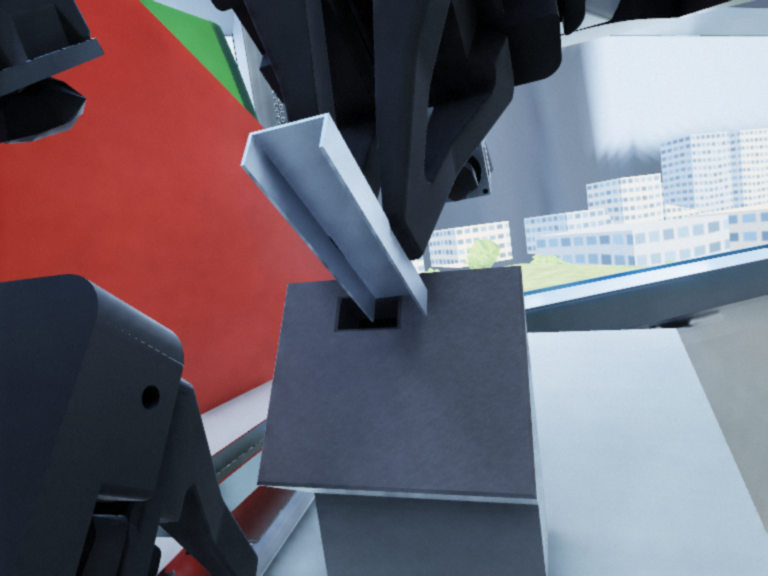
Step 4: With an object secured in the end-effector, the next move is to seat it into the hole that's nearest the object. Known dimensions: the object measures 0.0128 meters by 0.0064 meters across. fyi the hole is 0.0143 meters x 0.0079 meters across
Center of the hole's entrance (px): (367, 312)
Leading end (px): (399, 305)
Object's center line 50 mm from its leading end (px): (287, 144)
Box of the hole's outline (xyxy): [337, 294, 398, 329]
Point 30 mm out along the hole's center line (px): (316, 250)
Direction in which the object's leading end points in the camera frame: [0.34, 0.48, 0.81]
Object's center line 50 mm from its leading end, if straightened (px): (304, 162)
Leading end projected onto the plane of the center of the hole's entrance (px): (402, 310)

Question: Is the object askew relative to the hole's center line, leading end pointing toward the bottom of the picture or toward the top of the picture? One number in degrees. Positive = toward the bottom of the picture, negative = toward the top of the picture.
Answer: 5

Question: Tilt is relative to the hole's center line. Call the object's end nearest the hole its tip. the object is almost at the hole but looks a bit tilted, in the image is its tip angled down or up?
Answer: its tip is angled down.

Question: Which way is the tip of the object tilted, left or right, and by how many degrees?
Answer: Right, 3 degrees

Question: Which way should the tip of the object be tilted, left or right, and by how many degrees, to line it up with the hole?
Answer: Left, 3 degrees

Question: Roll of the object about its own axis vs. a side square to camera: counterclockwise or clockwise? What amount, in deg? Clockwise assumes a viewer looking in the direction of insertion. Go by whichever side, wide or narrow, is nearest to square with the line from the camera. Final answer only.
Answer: Clockwise, 33 degrees

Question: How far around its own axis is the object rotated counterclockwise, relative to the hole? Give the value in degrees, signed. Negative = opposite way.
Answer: 1
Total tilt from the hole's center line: 6 degrees
